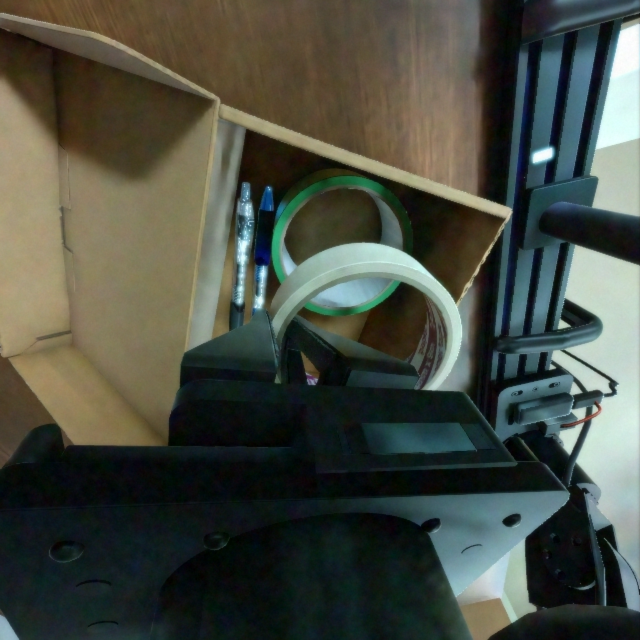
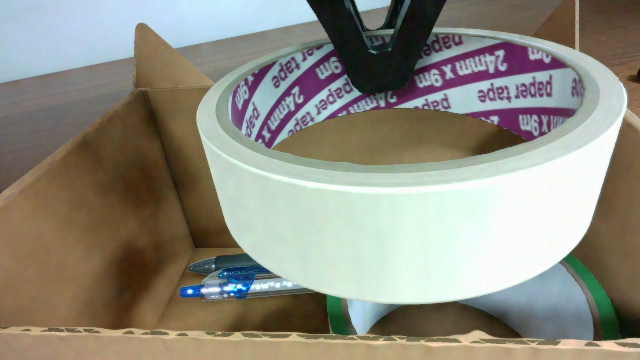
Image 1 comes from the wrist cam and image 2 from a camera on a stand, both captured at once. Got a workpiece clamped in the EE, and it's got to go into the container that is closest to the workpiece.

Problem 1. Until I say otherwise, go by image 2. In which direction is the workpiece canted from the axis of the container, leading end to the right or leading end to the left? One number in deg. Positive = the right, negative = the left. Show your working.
Leading end at (393, 169)
20 mm back along its center line: (392, 97)
If it were straight, that would be at (394, 97)
The difference has a component of 1.2 px to the left
At about 4.29 px/mm, that's 1.2 / 4.29 = 0.3 mm
Its rear end leans asin(0.3 / 20) = 1° that way, so its leading end points to the right
Answer: 1
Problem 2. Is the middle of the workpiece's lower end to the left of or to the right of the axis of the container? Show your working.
Leading end at (393, 169), container at (326, 156)
Gap along the axis ≈ 4.7 mm
Pushed straight in, it lands at (393, 184)
Its miss has a component of 65.8 px to the right
Scale that way ≈ 3.5 px/mm
Offset = 65.8 / 3.5 = 18.8 mm
Answer: right
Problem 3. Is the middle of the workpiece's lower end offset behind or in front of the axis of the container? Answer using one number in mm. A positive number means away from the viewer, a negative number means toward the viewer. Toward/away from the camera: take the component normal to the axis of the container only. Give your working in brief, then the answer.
Image 2: leading end at (393, 169), container at (326, 156)
Image 1: leading end at (354, 327), container at (314, 346)
Let g be the gap along the axis, d the offset away from image 2's camera, and s the offset to the right in image 2
s ≈ 18.8 mm
In image 2 it looks -5.0 mm out along the axis: 0.86 g + 0.5 d - 0.04 s = -5.0
In image 1 it looks 22.1 mm across the axis (right is positive): -0.94 d + 0.35 s = 22.1
Solving: g = 4.7 mm, d = -16.5 mm
Answer: -16.5
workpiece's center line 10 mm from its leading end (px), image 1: (358, 338)
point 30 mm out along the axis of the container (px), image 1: (319, 383)
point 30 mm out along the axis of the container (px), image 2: (316, 59)
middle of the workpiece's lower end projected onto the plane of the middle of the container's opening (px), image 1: (352, 323)
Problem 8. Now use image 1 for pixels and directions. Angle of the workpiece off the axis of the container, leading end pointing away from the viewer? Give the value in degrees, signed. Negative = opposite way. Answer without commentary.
-1
